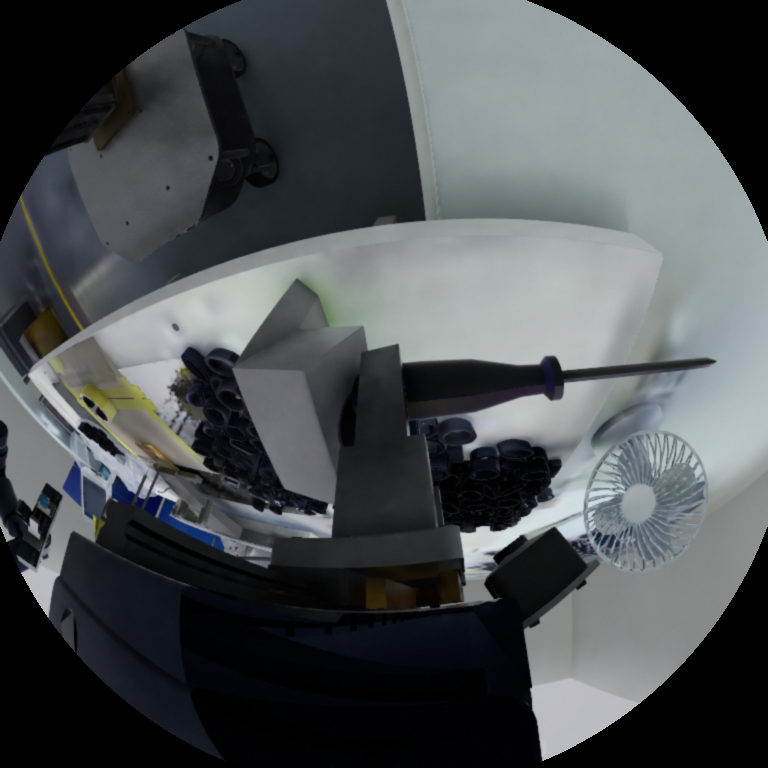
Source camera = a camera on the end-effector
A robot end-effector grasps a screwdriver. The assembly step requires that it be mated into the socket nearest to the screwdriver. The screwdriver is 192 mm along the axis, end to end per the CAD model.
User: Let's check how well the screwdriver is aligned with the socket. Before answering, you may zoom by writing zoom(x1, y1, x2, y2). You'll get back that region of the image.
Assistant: zoom(300, 220, 650, 570)
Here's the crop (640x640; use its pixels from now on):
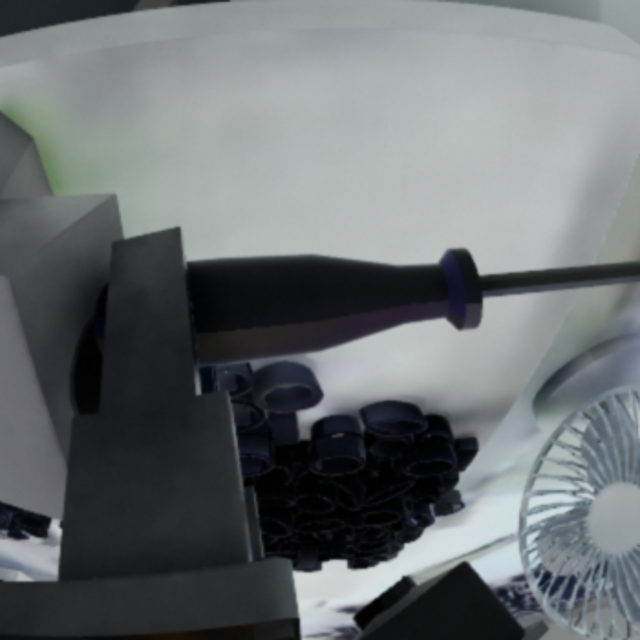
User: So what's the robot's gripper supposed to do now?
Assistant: Swing the screwdriver's tail end 8.4 degrees down in the image and 2.0 degrees closer to the camera, pivoting on its leading end. Shift the screwdriver 0.0124 m down in the image and 0.0016 m farther from the camera. Then guide it straight in.
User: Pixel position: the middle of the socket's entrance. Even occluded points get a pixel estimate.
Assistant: [104, 368]
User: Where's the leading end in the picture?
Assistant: [110, 321]
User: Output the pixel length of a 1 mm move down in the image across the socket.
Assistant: 3.8
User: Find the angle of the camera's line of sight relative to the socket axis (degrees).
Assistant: 62.7
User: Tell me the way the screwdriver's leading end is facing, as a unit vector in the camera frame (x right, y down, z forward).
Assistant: [-0.94, 0.09, 0.33]
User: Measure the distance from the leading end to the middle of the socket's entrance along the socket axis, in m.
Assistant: 0.0013
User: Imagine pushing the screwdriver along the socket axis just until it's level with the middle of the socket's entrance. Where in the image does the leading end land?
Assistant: [106, 321]
